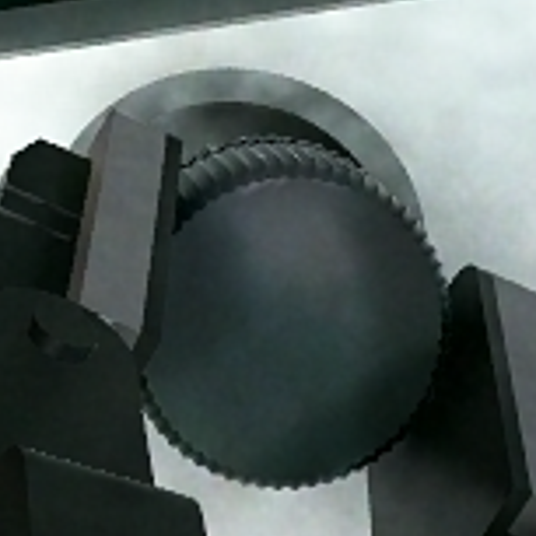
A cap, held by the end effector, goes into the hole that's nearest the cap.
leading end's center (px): [261, 293]
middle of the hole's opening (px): [232, 248]
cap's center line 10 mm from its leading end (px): [278, 314]
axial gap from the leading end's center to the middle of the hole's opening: 9.7 mm
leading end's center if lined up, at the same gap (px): [225, 292]
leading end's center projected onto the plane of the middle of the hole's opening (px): [266, 249]
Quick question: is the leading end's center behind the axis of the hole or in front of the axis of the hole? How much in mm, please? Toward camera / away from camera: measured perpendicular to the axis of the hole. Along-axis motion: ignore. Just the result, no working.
0.4 mm in front
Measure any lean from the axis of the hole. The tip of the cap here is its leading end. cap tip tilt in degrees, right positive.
-10
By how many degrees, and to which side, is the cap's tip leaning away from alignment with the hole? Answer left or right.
10 degrees, left
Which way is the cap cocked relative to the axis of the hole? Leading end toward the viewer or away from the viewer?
away
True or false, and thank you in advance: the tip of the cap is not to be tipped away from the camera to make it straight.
True
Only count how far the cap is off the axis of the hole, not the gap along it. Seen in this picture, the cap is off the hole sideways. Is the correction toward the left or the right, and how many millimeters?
Toward the left, 3.3 mm
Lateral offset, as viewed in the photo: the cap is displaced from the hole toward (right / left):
Right
